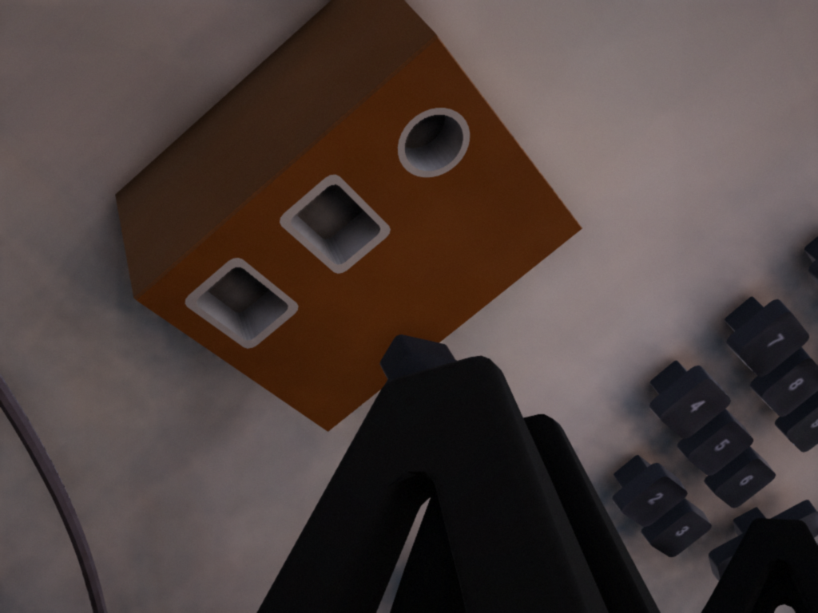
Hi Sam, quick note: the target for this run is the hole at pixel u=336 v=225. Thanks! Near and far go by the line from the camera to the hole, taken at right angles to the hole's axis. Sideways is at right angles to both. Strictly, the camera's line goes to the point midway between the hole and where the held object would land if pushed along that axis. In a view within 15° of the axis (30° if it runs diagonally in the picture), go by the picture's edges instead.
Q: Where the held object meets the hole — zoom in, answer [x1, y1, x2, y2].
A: [170, 80, 510, 420]
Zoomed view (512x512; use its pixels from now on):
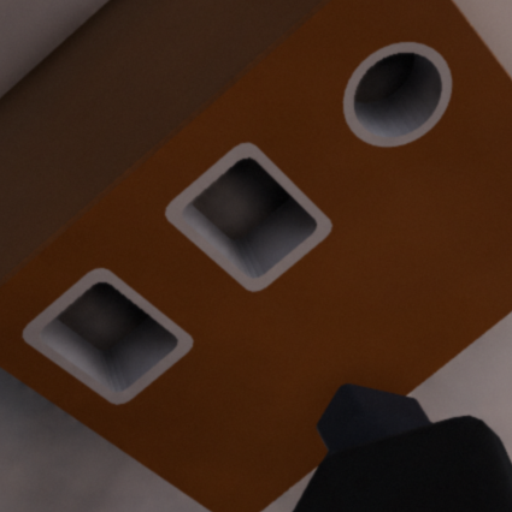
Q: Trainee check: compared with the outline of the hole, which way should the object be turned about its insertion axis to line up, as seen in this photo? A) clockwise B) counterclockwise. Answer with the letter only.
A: A
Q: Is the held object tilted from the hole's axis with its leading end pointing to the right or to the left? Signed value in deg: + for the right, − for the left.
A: -2
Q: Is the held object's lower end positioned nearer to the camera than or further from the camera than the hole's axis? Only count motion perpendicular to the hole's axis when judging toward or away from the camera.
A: further
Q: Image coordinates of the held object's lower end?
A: [367, 414]
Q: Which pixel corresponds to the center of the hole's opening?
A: [250, 220]
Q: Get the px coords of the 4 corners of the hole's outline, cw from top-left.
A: [176, 213], [247, 153], [321, 226], [254, 282]
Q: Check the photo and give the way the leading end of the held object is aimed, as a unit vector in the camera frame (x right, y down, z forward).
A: [-0.36, -0.59, 0.73]
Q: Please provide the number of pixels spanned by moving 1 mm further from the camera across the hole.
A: 8.6
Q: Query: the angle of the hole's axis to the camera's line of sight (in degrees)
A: 36
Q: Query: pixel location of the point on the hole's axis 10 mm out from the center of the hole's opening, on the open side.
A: [281, 279]
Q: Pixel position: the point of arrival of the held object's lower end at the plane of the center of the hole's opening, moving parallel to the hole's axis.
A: [298, 284]
